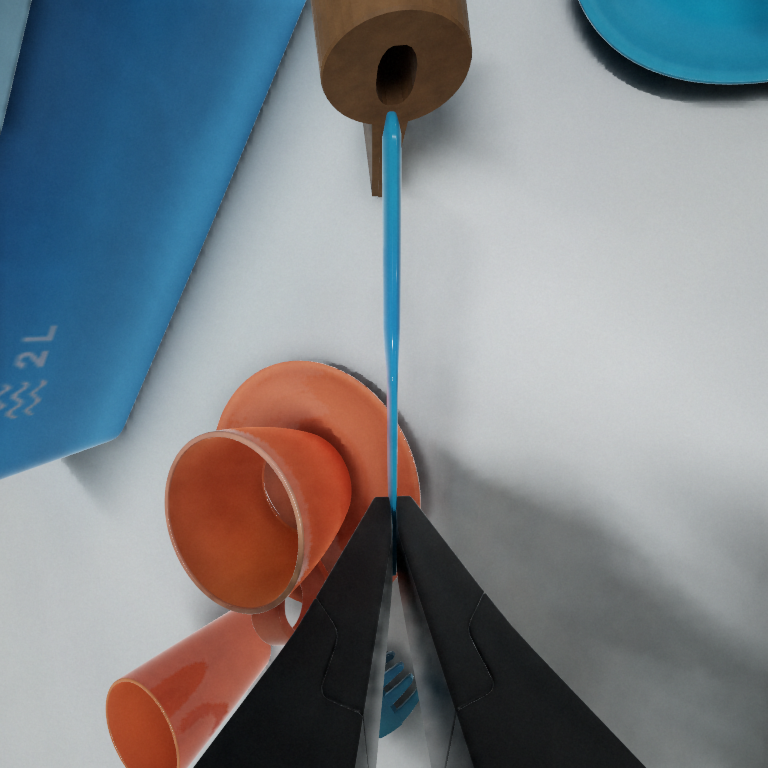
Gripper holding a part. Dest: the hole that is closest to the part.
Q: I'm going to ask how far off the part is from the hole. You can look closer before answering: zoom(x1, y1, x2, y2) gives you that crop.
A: zoom(130, 0, 580, 450)
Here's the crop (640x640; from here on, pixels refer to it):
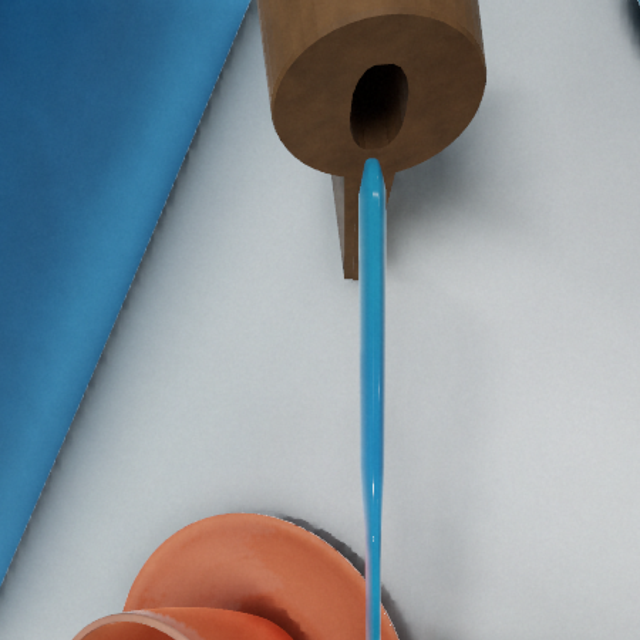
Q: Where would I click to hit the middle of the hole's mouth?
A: (378, 110)
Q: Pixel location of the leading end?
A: (371, 163)
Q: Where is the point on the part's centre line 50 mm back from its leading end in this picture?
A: (371, 506)
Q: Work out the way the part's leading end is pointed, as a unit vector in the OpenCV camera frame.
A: [0.00, -0.98, -0.20]
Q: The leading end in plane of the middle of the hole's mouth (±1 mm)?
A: No
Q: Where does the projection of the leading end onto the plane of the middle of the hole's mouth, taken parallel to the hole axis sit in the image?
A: (362, 91)
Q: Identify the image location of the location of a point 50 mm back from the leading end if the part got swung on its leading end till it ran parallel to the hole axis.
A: (414, 506)
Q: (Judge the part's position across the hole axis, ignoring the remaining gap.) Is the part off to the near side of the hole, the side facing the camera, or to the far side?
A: near
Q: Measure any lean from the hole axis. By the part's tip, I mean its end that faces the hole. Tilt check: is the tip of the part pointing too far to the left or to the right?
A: right
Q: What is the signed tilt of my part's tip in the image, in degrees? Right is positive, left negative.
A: 8°
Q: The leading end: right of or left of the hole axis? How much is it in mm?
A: Left, 2 mm
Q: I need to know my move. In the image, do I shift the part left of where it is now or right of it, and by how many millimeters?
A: Right of it, 2 mm
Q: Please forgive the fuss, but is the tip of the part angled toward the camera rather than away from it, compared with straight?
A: Yes
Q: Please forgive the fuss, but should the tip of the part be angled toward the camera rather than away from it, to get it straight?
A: No
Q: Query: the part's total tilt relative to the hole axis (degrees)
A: 12°
